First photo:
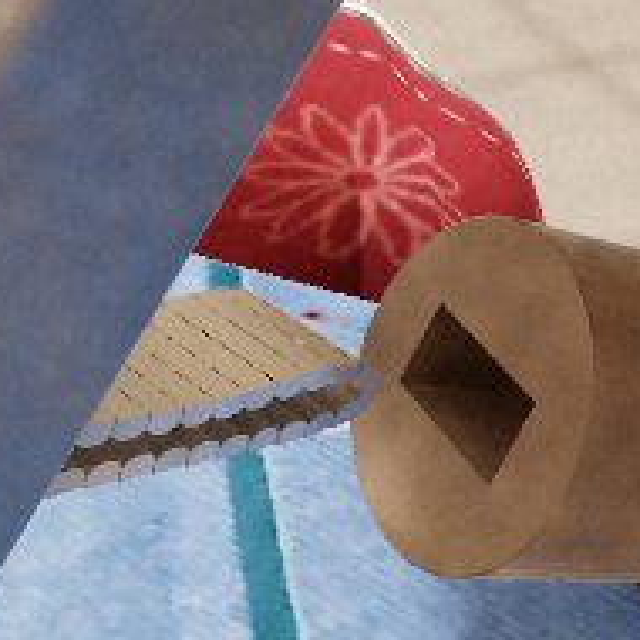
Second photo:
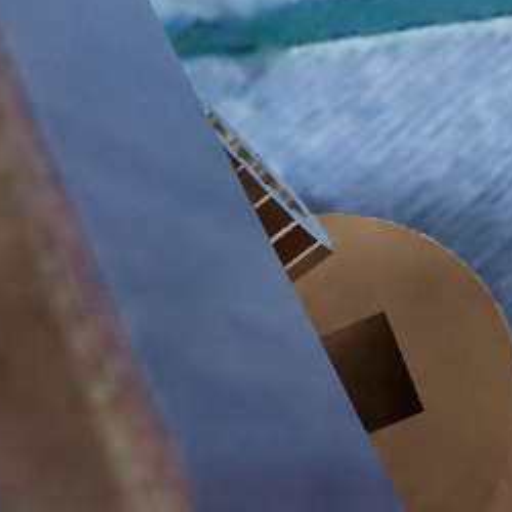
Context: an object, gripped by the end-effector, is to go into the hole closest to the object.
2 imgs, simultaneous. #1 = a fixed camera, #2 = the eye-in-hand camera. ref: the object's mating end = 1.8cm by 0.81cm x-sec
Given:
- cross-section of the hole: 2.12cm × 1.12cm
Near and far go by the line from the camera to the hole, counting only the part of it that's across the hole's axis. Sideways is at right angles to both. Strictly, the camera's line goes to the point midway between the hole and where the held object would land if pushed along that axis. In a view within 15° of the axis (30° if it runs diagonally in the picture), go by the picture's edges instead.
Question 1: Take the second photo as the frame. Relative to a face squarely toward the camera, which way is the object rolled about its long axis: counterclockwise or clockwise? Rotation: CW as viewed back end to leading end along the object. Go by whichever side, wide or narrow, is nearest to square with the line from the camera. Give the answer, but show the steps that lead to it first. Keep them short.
Across its leading end, its midline runs from (161, 369) to (331, 240)
Square to the camera, that would run from (174, 389) to (316, 223)
So it's rolled about 17° clockwise
Answer: Clockwise
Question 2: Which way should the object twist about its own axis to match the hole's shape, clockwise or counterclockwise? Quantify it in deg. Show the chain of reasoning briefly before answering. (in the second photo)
Across its leading end, its midline runs from (161, 369) to (331, 240)
Matched to the hole, that would run from (158, 359) to (335, 249)
So it's rolled about 7° counterclockwise
Answer: Clockwise, 7°
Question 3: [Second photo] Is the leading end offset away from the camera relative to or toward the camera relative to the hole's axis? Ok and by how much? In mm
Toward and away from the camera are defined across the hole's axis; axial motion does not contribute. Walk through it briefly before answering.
The second photo: leading end at (246, 305), hole at (298, 403)
The first photo: leading end at (322, 351), hole at (464, 391)
Let g be the gap along the axis, d the offset away from the second photo's camera, and s the offset to the right in the second photo
s ≈ 0.3 mm
In the second photo it looks 9.0 mm out along the axis: 0.51 g + 0.86 d = 9.0
In the first photo it looks 15.5 mm out along the axis: 0.74 g + 0.22 d + 0.63 s = 15.5
Solving: g = 21.3 mm, d = -2.2 mm
Answer: Toward, 2.2 mm
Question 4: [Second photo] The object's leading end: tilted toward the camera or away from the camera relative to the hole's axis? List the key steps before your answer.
Leading end at (246, 305)
10 mm back along its center line: (179, 245)
If it were straight, that would be at (209, 242)
The difference has a component of 16.3 px away from the camera
At about 10.14 px/mm, that's 16.3 / 10.14 = 1.6 mm
Its back end leans asin(1.6 / 10) = 9° that way, so its leading end points toward the camera
Answer: Toward
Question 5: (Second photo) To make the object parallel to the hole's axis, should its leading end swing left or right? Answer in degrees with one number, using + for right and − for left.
-13
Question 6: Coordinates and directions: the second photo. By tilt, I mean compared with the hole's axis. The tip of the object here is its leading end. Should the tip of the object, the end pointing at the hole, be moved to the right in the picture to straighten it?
No
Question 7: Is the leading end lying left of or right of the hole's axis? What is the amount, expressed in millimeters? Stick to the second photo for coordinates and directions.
Right, 0.3 mm
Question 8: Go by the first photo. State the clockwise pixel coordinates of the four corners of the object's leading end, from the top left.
(271, 295), (387, 370), (374, 409), (260, 333)
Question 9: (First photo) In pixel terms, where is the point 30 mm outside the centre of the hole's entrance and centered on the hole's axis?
(245, 362)
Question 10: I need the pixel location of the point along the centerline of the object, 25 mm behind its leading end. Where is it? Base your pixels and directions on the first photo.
(127, 384)
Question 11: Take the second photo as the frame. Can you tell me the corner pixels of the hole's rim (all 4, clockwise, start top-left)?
(179, 396), (384, 310), (424, 411), (208, 500)
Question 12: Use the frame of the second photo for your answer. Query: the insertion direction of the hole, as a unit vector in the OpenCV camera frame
[0.29, 0.65, 0.70]
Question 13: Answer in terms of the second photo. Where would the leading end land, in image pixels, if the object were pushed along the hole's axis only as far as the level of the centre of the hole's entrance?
(312, 420)
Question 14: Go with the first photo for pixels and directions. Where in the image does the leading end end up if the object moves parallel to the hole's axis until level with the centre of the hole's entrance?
(469, 372)
